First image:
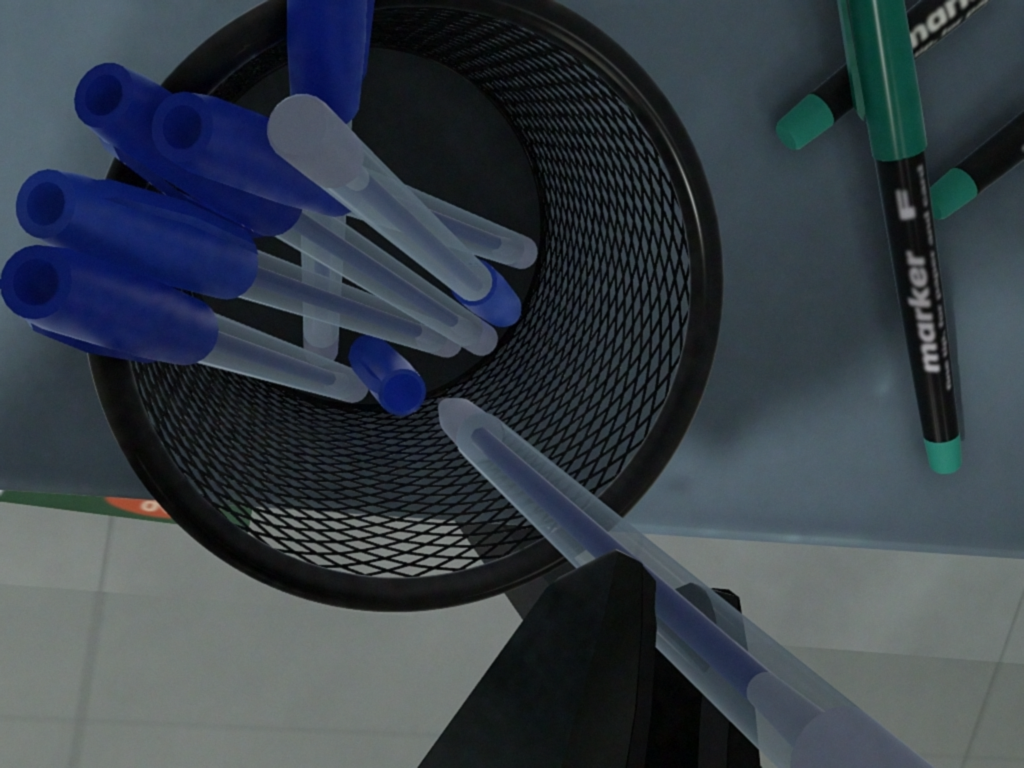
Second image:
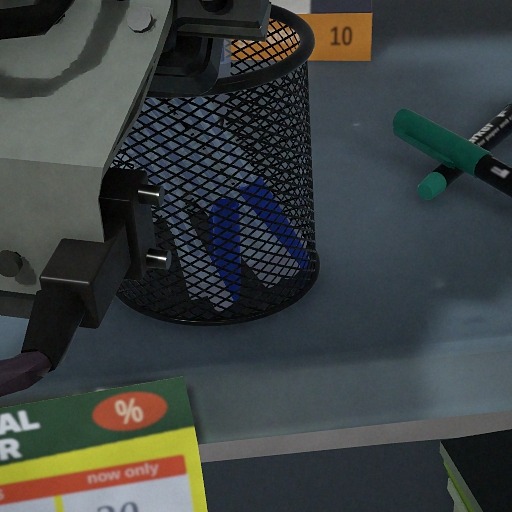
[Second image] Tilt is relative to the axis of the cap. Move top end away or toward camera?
toward

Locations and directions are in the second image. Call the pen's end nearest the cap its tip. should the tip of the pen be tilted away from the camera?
yes

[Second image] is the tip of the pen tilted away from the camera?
no

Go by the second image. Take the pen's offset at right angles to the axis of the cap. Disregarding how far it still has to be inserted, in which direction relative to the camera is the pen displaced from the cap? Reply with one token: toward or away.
away

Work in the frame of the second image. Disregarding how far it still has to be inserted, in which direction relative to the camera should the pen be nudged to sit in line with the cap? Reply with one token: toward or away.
toward
